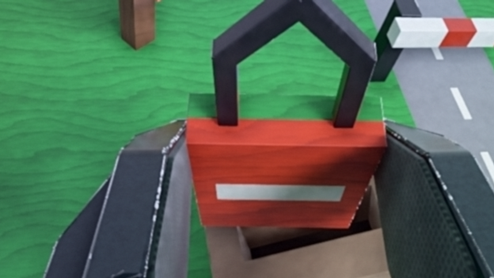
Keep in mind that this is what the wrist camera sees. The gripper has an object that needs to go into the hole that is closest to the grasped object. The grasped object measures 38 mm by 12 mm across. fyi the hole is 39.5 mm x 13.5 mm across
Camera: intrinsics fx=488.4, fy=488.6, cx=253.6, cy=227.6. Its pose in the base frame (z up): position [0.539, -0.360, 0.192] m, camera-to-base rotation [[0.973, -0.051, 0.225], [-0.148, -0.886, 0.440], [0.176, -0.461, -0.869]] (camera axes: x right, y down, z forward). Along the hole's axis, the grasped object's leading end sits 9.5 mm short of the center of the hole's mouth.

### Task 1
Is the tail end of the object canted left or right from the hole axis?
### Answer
Right
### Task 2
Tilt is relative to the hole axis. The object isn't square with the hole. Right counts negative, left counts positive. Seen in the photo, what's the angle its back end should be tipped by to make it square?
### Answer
10°
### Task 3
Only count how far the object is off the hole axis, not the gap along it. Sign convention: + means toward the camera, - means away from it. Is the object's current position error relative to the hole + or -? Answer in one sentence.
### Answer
The error is -.
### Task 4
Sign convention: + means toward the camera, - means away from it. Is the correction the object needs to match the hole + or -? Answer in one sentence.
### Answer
The correction is +.
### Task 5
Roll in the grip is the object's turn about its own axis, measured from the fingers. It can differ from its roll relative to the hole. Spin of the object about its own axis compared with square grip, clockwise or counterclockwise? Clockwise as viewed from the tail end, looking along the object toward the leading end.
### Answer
Clockwise
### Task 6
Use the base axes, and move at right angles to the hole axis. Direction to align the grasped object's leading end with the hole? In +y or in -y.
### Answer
-y
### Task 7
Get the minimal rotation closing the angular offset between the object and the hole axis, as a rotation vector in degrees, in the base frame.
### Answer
[-3, -11, -1]
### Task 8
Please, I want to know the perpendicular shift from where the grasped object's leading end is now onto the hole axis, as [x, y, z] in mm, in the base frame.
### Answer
[7.3, -2.2, 2.7]
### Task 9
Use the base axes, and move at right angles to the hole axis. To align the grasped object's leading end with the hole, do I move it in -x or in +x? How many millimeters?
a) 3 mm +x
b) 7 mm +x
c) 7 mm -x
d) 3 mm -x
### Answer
b
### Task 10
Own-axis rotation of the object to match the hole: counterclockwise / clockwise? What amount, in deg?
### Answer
12 degrees counterclockwise
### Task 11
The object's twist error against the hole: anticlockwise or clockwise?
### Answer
The twist error is clockwise.
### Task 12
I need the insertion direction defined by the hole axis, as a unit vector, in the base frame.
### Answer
[0.35, 0.00, -0.94]
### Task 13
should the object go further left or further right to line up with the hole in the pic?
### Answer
further right
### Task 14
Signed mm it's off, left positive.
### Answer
8 mm
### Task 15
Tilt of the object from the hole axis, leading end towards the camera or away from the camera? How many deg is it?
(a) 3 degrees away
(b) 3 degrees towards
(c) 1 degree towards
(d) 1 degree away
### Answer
a
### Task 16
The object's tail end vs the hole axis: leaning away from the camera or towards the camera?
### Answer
Towards
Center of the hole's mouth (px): [308, 222]
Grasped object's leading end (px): [274, 206]
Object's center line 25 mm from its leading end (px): [281, 155]
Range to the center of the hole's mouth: 13.6 cm
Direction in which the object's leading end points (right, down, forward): [-0.02, 0.40, 0.92]
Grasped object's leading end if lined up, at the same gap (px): [305, 207]
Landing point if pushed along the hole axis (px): [279, 221]
